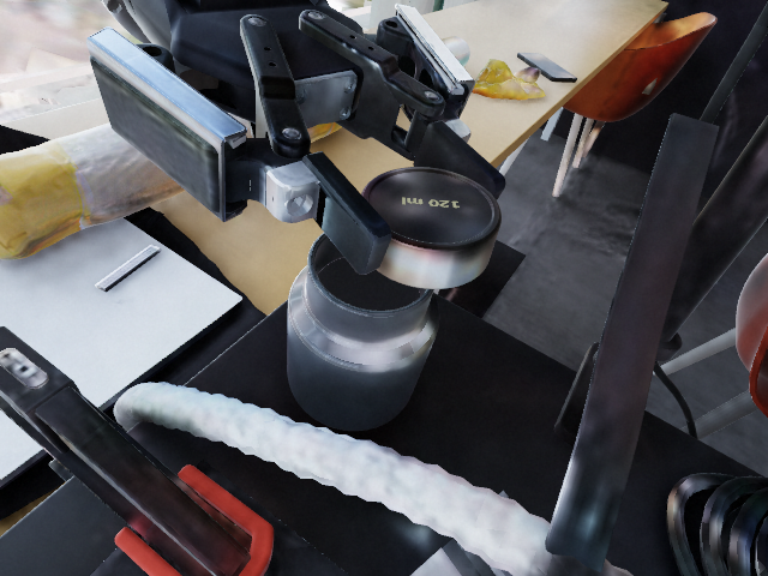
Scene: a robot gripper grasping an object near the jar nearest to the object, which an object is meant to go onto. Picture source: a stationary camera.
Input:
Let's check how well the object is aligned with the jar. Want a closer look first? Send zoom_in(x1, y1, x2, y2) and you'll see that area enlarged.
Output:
zoom_in(260, 40, 640, 420)
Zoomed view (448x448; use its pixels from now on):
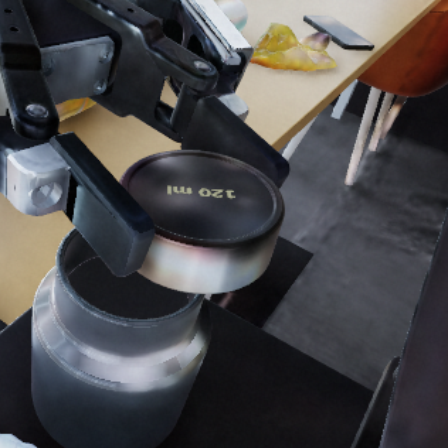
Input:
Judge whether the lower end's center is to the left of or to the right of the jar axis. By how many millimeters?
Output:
right, 15 mm
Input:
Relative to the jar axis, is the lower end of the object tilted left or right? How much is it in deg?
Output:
right, 6 degrees
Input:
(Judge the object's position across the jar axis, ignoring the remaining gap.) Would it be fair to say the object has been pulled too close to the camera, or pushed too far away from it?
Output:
pushed
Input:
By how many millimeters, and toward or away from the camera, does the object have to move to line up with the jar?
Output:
13 mm toward the camera.
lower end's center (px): x=193, y=238
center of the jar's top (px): x=134, y=261
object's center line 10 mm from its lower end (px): x=197, y=210
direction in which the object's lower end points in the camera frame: [-0.07, 0.72, 0.69]
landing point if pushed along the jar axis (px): x=191, y=245
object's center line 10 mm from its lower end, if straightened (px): x=201, y=212
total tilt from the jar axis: 6 degrees
